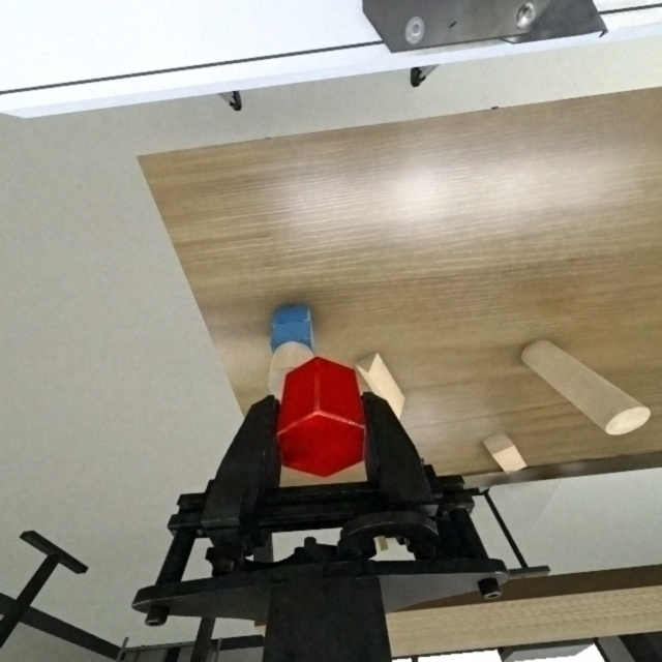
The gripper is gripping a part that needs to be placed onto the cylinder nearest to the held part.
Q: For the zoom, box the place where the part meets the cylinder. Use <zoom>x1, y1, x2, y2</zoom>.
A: <zoom>220, 290, 410, 480</zoom>
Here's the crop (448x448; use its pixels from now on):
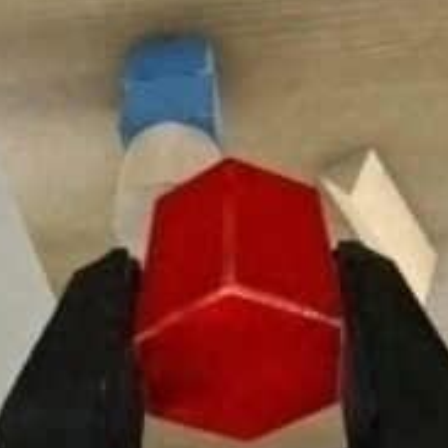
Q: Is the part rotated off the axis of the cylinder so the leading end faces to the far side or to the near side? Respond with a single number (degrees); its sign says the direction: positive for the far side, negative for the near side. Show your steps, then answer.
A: If it were straight, the part would be seen about 42° from end-on
It's seen about 40° from end-on
Its tail end leans 42 - 40 = 2° to the near side, so its leading end points to the far side
Final answer: 2
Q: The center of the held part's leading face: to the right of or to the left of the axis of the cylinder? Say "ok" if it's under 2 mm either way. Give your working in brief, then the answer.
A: Leading end at x=239, y=228, cylinder at x=166, y=225
Gap along the axis ≈ 13.8 mm
Pushed straight on, it lands at x=238, y=192
Its miss has a component of 70.1 px right
Scale that way ≈ 3.84 px/mm
Offset = 70.1 / 3.84 = 18.3 mm
Final answer: right
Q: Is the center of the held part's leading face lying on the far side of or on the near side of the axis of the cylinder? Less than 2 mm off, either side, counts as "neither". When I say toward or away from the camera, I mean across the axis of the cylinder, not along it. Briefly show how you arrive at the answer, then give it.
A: Leading end at x=239, y=228, cylinder at x=166, y=225
Gap along the axis ≈ 13.8 mm
Pushed straight on, it lands at x=238, y=192
Its miss has a component of 36.8 px to the near side
Scale that way ≈ 2.94 px/mm
Offset = 36.8 / 2.94 = 12.5 mm
Final answer: near side
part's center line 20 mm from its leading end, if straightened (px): x=240, y=294
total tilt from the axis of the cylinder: 3°
